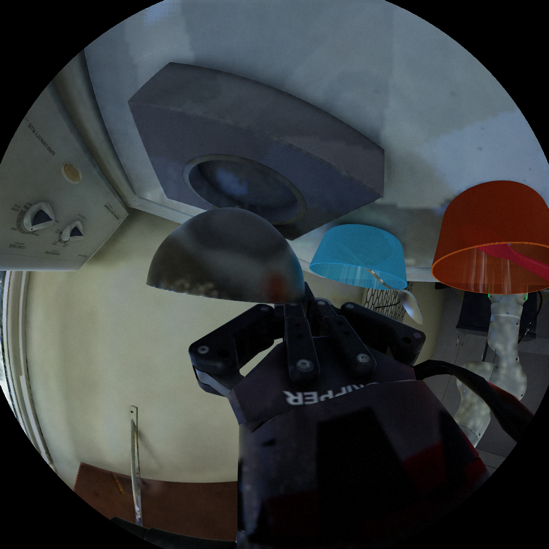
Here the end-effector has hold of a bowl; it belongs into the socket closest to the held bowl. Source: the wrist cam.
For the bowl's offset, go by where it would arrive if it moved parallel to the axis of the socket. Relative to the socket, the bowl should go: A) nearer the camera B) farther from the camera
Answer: A
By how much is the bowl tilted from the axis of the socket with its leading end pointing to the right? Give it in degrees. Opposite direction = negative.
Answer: -9
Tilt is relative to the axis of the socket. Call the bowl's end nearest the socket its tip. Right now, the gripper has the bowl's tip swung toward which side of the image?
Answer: Left
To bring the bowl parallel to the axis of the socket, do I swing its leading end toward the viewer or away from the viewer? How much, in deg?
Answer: 1° away
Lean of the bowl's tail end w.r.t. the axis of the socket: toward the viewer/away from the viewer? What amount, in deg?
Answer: 1° away
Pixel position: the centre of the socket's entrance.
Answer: (242, 196)
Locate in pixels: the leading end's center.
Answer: (236, 215)
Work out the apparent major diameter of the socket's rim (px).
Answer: 115
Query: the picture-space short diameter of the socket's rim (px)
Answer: 51
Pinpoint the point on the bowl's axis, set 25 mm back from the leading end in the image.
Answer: (231, 245)
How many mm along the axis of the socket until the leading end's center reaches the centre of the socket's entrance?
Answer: 5 mm
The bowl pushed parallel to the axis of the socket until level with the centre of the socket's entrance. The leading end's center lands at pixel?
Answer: (238, 210)
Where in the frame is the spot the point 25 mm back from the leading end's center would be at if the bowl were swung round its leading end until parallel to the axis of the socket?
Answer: (226, 243)
